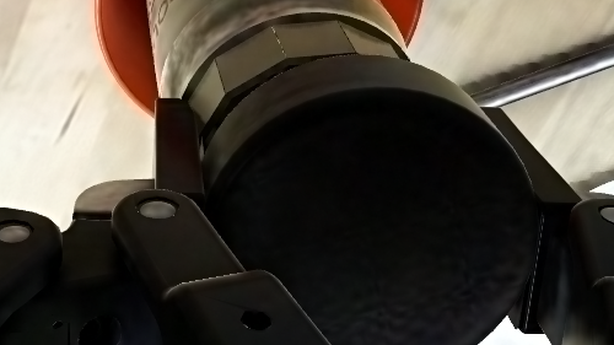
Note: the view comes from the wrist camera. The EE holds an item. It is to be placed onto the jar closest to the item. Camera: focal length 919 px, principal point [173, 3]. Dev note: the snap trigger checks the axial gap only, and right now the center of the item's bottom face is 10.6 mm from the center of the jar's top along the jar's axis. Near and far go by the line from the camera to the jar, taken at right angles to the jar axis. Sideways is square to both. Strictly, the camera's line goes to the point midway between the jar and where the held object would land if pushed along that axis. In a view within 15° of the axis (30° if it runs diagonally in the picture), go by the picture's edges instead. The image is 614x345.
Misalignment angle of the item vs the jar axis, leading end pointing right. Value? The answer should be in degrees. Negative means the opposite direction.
+1

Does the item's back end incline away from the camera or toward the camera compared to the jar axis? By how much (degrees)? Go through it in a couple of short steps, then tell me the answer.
If it were straight, the item would be seen about 42° from end-on
It's seen about 31° from end-on
Its back end leans 42 - 31 = 11° toward the camera, so its leading end points away from the camera
Answer: Toward, 11°

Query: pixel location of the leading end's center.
[349, 197]

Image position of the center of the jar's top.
[316, 162]

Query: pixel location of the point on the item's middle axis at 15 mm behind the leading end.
[370, 249]

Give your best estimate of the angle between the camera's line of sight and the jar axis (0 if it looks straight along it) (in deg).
39°

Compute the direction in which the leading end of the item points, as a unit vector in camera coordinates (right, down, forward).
[-0.02, -0.29, 0.96]

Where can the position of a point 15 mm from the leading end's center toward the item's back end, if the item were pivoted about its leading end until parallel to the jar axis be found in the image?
[378, 263]

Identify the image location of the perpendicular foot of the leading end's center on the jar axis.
[332, 203]

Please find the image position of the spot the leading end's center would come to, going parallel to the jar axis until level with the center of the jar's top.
[331, 157]
